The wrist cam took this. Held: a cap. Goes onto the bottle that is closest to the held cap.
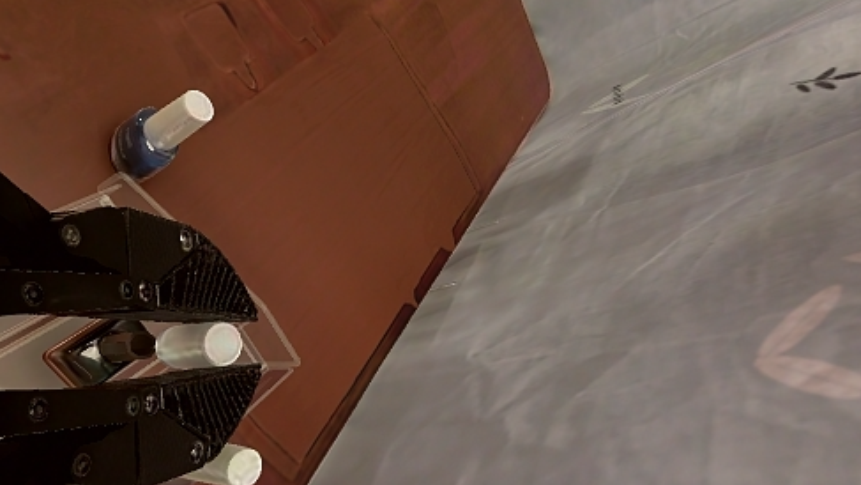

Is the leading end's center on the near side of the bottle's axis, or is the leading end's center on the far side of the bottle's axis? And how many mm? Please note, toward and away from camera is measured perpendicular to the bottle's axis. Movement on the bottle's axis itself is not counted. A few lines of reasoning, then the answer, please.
Leading end at [176, 347], bottle at [141, 345]
Gap along the axis ≈ 22.8 mm
Pushed straight on, it lands at [151, 349]
Its miss has a component of 8.8 px to the far side
Scale that way ≈ 2.61 px/mm
Offset = 8.8 / 2.61 = 3.4 mm
Answer: far side, 3.4 mm

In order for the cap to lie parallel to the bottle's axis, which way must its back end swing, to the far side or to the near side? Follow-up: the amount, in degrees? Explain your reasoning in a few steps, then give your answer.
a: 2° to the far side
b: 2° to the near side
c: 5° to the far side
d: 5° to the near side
If it were straight, the cap would be seen about 24° from end-on
It's seen about 29° from end-on
Its back end leans 29 - 24 = 5° to the far side, so its leading end points to the near side
Answer: d

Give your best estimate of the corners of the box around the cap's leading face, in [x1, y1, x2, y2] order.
[155, 326, 196, 368]

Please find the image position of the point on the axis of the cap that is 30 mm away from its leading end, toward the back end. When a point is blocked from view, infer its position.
[223, 343]

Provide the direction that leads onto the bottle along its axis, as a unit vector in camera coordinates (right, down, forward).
[-0.77, 0.06, 0.63]

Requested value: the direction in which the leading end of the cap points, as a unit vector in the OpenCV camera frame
[-0.83, 0.06, 0.56]

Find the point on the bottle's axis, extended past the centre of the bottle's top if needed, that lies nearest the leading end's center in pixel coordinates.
[166, 342]

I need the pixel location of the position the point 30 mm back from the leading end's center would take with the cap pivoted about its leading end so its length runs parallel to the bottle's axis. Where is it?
[216, 343]

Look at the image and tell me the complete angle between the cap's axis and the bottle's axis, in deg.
5°
